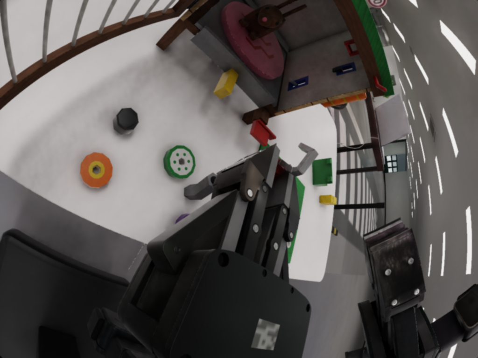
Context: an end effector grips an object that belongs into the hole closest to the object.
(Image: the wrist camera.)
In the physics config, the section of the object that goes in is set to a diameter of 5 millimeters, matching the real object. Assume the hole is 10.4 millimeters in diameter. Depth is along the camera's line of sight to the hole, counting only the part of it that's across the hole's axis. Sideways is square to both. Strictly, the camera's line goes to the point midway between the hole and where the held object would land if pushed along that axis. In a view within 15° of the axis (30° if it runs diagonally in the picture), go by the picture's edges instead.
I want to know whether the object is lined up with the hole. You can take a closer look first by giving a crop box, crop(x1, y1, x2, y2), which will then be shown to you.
crop(160, 130, 260, 230)
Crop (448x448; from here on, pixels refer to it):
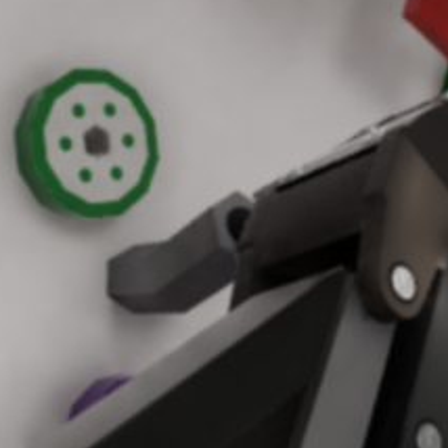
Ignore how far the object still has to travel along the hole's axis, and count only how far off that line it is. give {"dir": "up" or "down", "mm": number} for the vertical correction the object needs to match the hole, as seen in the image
{"dir": "up", "mm": 4.5}
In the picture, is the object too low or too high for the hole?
It's too low in the picture.
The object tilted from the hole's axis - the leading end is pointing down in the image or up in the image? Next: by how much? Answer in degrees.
Unclear from this view: somewhere between 35 degrees up and 5 degrees up. I'd look again from closer, or from another side.
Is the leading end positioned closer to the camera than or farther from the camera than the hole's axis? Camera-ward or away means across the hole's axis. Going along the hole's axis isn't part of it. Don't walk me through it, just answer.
Closer
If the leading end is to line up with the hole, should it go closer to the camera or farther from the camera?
Farther
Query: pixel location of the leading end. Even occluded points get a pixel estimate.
[238, 258]
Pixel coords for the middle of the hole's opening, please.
[245, 228]
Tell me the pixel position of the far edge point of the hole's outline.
[259, 219]
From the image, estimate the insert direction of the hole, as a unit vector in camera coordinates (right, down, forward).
[-0.66, 0.42, 0.62]
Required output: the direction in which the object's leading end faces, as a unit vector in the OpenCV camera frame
[-0.71, 0.25, 0.66]
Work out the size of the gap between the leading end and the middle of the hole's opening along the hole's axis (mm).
2.1
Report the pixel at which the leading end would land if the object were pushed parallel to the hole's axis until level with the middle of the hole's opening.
[233, 262]
